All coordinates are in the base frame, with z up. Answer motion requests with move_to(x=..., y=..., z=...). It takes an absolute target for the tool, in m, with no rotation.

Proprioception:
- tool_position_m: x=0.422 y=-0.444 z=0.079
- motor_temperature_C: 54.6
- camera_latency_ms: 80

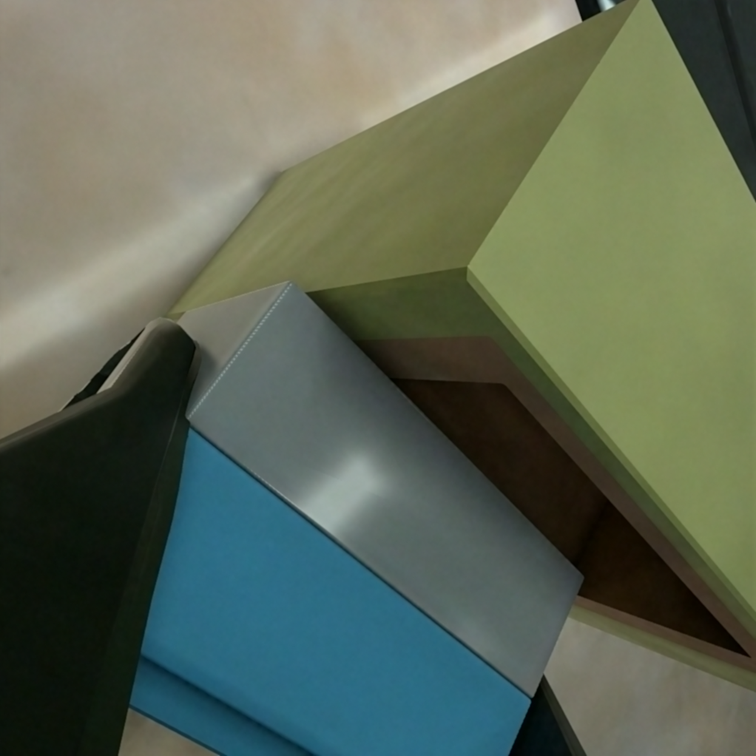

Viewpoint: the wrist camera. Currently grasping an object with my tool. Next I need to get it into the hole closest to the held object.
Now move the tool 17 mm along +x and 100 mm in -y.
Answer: move_to(x=0.439, y=-0.544, z=0.079)
